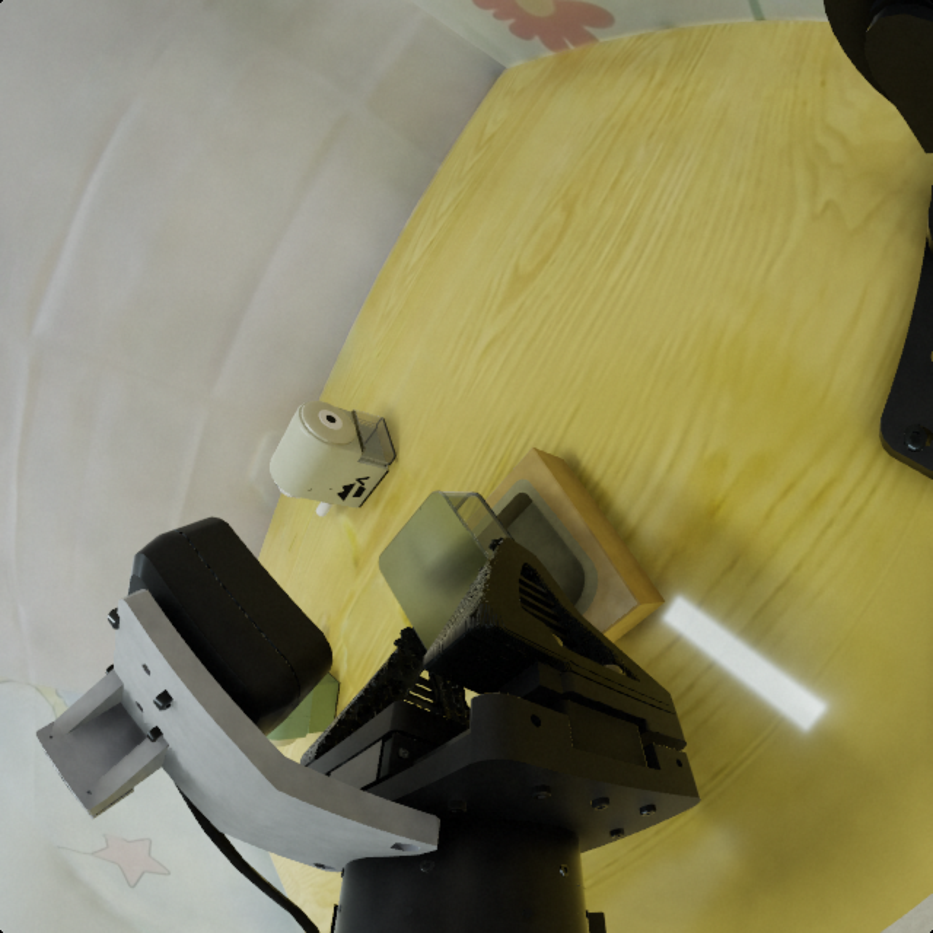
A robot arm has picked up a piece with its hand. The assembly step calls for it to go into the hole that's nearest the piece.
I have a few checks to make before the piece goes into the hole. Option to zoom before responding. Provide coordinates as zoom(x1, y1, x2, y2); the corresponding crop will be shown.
zoom(320, 510, 680, 870)
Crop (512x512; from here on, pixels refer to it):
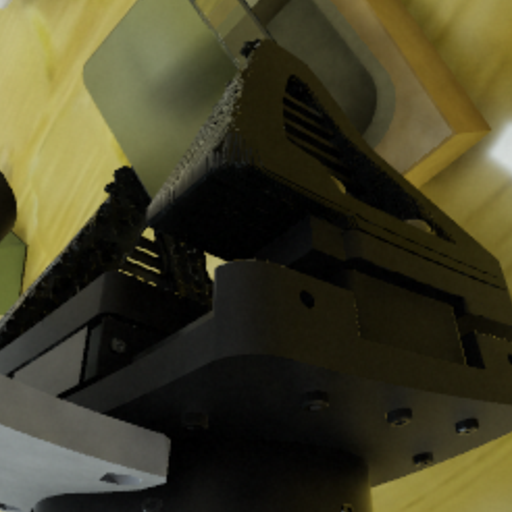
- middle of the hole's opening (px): [282, 86]
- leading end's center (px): [225, 97]
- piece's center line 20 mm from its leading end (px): [180, 107]
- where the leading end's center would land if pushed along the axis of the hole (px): [281, 99]
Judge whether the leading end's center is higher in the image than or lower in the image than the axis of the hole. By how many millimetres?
lower, 4.2 mm
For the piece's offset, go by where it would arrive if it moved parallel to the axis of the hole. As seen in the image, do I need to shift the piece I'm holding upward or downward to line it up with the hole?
upward
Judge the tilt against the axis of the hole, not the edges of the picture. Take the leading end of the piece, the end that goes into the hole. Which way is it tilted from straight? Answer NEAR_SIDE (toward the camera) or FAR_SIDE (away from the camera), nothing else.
FAR_SIDE
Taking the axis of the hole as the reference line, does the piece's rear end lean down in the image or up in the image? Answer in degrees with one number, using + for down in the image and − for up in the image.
10
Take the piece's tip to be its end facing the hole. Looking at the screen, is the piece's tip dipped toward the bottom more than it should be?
No
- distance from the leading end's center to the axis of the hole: 4.2 mm
